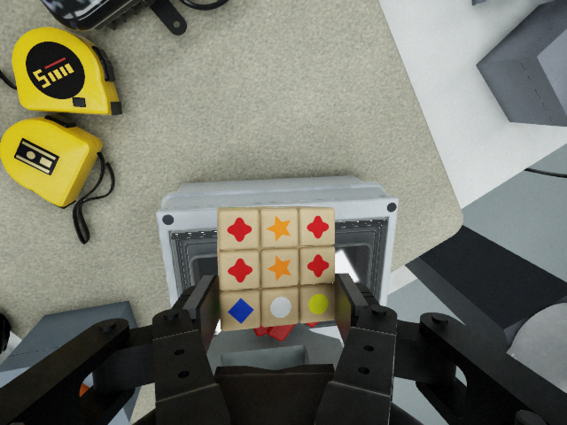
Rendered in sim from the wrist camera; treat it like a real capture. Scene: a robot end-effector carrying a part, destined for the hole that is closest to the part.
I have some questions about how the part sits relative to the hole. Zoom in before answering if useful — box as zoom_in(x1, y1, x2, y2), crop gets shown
zoom_in(90, 115, 400, 425)
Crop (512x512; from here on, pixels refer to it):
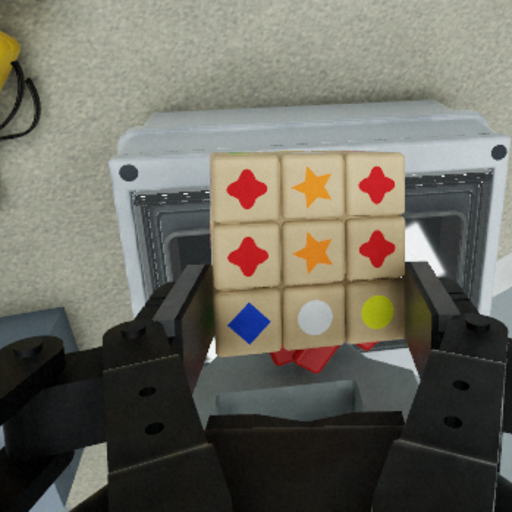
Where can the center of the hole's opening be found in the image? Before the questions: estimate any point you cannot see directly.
[293, 446]
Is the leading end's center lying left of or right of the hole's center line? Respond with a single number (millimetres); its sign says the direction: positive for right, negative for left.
2.6
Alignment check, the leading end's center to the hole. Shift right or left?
left
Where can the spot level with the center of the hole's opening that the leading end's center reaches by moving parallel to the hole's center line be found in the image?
[300, 430]
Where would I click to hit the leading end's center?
[297, 317]
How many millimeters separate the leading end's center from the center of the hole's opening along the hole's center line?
47.9 mm
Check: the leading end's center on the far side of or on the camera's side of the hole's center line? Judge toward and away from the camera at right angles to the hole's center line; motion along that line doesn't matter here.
far side
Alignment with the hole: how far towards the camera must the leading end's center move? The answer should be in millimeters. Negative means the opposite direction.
6.4
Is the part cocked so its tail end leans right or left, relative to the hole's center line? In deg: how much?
right, 1°
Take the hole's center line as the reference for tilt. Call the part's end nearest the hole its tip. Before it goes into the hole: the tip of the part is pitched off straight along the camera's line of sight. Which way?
Toward the lens
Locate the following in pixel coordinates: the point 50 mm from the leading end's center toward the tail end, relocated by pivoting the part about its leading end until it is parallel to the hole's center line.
[294, 174]
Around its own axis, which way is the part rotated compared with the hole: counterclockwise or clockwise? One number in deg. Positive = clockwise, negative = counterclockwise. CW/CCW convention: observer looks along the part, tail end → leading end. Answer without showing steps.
-5
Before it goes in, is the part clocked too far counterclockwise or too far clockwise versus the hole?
counterclockwise
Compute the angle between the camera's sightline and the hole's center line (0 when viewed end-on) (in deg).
41°
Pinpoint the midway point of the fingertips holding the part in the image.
[308, 298]
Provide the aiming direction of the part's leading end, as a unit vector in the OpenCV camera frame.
[0.01, 1.00, 0.04]
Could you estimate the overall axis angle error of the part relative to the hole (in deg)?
18°
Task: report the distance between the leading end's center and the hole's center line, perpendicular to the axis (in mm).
6.9 mm
